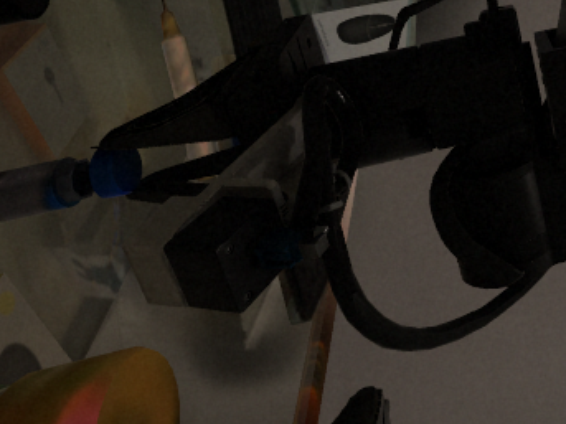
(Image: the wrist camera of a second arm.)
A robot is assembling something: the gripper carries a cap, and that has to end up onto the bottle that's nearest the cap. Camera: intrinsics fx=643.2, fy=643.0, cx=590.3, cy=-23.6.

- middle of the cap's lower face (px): (106, 171)
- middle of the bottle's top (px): (83, 179)
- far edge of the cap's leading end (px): (123, 168)
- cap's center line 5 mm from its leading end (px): (117, 169)
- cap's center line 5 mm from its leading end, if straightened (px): (117, 169)
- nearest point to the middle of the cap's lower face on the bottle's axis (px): (118, 171)
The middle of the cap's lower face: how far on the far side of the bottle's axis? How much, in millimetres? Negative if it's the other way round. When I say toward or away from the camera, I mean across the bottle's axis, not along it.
-9.3
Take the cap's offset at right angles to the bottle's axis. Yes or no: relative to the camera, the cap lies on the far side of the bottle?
No
